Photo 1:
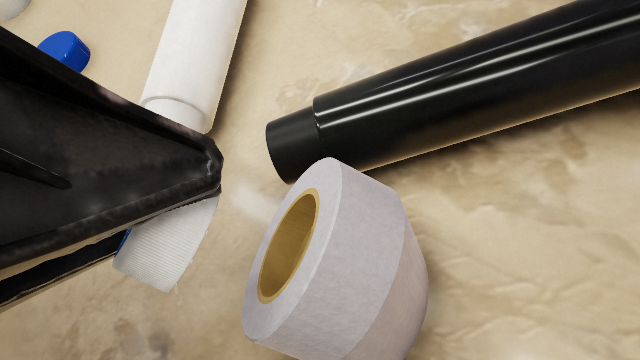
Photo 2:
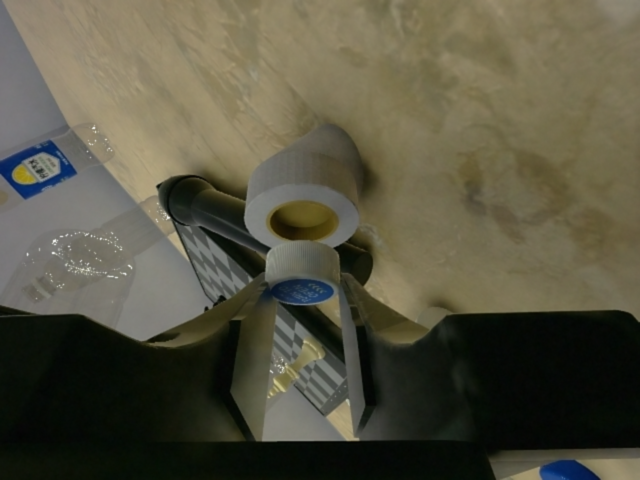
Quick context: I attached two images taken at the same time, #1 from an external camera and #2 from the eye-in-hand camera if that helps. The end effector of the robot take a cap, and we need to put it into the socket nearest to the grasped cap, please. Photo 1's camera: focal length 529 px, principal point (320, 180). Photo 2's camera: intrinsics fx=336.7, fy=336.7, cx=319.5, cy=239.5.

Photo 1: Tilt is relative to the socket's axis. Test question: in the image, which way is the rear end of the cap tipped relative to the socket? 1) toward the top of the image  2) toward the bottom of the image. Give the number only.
1

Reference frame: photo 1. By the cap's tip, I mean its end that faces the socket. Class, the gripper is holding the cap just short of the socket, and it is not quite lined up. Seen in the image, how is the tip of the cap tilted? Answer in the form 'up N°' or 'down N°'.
down 2°

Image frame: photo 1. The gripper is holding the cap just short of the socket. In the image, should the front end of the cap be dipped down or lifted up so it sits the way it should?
up

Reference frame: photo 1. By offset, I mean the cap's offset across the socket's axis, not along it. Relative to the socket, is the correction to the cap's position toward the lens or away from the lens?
Away from the lens

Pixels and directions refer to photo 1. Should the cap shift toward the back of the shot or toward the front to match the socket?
Toward the back

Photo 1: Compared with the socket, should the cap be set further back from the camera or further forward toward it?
Further back

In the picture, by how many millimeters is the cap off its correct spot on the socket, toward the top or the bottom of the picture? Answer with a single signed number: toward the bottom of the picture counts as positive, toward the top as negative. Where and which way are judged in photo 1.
+8.6 mm

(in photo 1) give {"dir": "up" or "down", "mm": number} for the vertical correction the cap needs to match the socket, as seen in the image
{"dir": "up", "mm": 8.6}

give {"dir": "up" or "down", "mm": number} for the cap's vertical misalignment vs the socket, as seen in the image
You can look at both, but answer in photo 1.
{"dir": "down", "mm": 8.6}
